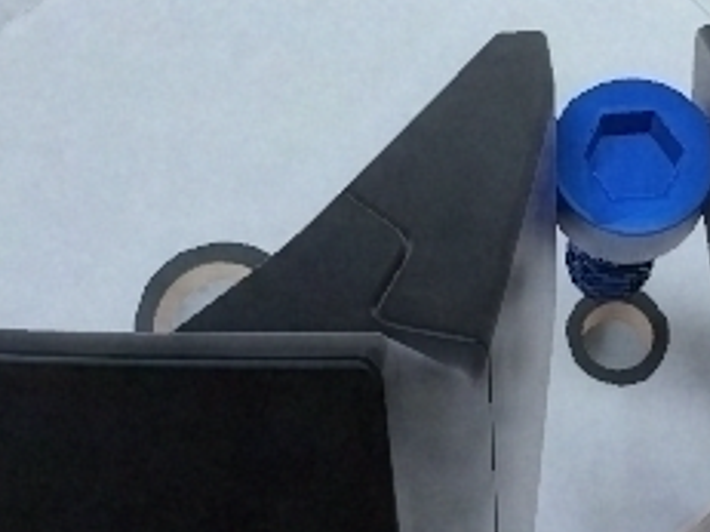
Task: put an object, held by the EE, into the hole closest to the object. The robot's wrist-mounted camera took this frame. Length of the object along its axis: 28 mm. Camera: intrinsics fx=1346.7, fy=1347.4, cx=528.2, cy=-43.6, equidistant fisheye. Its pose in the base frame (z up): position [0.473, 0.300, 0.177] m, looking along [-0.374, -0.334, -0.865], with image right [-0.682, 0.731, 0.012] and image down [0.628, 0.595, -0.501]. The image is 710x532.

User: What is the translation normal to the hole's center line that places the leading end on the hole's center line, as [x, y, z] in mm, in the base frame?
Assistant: [-4.5, 1.1, 0.0]
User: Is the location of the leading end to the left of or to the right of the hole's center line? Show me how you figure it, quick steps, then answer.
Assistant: Leading end at x=608, y=260, hole at x=617, y=334
Gap along the axis ≈ 39.4 mm
Pushed straight in, it lands at x=586, y=355
Its miss has a component of 31.3 px left
Scale that way ≈ 8.19 px/mm
Offset = 31.3 / 8.19 = 3.8 mm
Answer: Left
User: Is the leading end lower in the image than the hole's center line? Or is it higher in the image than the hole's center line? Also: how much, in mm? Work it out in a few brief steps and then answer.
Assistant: Leading end at x=608, y=260, hole at x=617, y=334
Gap along the axis ≈ 39.4 mm
Pushed straight in, it lands at x=586, y=355
Its miss has a component of 20.1 px toward the bottom of the picture
Scale that way ≈ 7.88 px/mm
Offset = 20.1 / 7.88 = 2.6 mm
Answer: Lower, 2.6 mm
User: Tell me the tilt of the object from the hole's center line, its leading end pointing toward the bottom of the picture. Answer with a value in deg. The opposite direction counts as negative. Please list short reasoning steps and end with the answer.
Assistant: Leading end at x=608, y=260
20 mm back along its center line: x=622, y=189
If it were straight, that would be at x=625, y=187
The difference has a component of 2.4 px toward the bottom of the picture
At about 11.61 px/mm, that's 2.4 / 11.61 = 0.2 mm
Its back end leans asin(0.2 / 20) = 1° that way, so its leading end points toward the top of the picture
Answer: -1
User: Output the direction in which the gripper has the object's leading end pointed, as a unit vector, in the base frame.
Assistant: [-0.01, 0.00, -1.00]
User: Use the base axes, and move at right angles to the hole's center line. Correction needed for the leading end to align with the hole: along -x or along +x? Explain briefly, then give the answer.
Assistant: Move right ≈ 3.8 mm, along [-0.68, 0.73, 0.00]
Move toward the bottom of the picture ≈ -2.5 mm, along [0.73, 0.68, 0.00]
x: 3.8 × -0.68 + -2.5 × 0.73 = -4.4 mm
Answer: -x
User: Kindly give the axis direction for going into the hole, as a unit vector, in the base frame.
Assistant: [0.00, 0.00, -1.00]
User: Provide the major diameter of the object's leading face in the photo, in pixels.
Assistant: 88 px
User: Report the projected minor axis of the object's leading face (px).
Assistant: 83 px
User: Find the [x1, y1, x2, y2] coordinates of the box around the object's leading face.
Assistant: [565, 219, 651, 302]
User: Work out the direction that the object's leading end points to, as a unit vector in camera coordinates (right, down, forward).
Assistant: [0.00, 0.49, 0.87]
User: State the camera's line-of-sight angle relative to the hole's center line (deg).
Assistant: 15 degrees
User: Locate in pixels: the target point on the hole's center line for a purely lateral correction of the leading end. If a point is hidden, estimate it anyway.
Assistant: x=648, y=234
